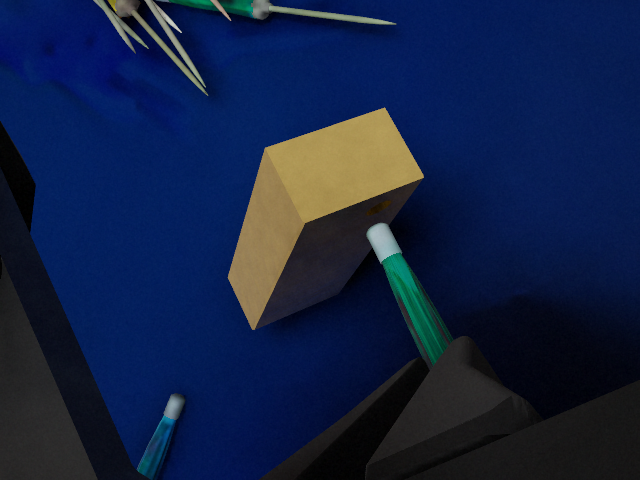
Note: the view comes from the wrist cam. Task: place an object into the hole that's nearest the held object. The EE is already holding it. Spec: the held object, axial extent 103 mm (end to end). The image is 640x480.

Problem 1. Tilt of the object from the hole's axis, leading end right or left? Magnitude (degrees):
right, 1.1°

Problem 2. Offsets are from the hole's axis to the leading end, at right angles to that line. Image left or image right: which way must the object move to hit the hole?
Image right

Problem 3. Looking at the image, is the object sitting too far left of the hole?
Yes

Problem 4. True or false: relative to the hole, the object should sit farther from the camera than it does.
True

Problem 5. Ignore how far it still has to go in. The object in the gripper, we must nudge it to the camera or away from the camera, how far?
Away from the camera, 10 mm.

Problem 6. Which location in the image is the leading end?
[374, 226]

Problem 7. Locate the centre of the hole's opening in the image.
[378, 208]

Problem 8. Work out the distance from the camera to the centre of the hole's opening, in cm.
17.8 cm

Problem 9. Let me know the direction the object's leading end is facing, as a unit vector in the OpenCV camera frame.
[-0.42, -0.86, 0.29]

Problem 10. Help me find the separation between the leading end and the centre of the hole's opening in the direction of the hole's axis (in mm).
6 mm

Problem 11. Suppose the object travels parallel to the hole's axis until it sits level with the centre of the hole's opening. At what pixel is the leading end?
[362, 203]

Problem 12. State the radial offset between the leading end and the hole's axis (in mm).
10 mm
